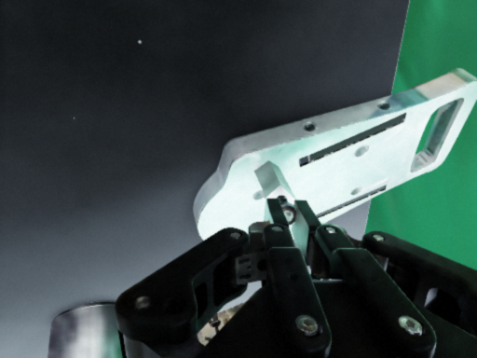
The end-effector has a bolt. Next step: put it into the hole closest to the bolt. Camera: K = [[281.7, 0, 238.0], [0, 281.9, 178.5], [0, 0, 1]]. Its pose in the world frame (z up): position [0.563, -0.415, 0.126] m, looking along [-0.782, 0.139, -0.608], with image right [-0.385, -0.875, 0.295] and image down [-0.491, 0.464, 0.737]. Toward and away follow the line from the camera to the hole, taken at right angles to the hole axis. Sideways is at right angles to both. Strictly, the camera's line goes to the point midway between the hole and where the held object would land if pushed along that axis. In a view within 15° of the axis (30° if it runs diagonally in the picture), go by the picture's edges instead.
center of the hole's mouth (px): (281, 200)
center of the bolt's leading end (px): (281, 202)
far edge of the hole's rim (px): (283, 205)
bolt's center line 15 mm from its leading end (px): (285, 210)
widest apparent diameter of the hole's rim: 12 px
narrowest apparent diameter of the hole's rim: 11 px
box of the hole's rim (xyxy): [275, 195, 287, 206]
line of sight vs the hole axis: 21°
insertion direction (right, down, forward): [0.01, -0.27, 0.96]
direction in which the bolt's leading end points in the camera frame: [0.02, -0.25, 0.97]
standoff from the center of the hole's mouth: 14.7 mm
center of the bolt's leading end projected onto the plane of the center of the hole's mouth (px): (279, 195)
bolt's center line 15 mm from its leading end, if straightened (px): (285, 210)
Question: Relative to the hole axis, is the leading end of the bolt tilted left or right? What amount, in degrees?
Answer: 0°
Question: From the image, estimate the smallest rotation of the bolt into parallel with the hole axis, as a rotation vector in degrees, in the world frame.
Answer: [0, -1, 0]
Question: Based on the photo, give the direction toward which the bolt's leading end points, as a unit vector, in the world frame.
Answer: [-0.64, 0.00, -0.77]
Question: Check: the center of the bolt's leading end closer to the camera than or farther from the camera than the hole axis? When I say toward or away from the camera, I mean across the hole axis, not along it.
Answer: closer
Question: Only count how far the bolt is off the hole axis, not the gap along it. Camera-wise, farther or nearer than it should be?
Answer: Nearer
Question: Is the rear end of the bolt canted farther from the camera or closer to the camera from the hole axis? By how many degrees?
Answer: 1° closer
